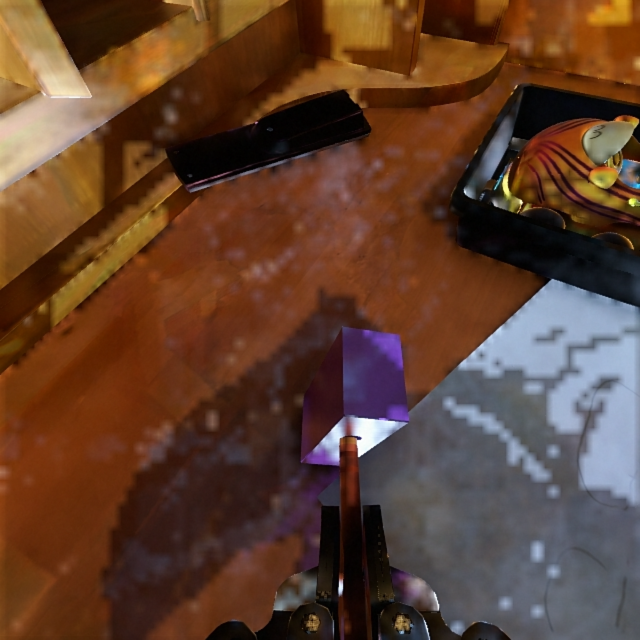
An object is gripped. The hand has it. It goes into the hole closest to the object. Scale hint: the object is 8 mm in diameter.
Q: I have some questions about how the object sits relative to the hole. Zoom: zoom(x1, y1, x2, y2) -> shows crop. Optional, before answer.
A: zoom(280, 410, 390, 520)
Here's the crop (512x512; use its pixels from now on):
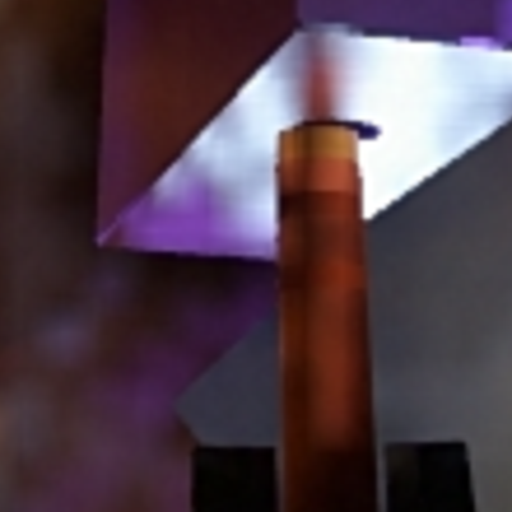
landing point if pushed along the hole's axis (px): (317, 130)
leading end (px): (317, 133)
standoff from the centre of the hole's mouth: 0.3 mm
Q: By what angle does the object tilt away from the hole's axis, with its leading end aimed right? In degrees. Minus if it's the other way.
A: -1
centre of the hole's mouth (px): (334, 131)
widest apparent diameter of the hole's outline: 96 px
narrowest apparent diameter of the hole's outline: 26 px
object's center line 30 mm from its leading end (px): (331, 498)
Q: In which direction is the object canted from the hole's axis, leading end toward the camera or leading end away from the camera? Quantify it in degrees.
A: toward, 1°
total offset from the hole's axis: 1.7 mm
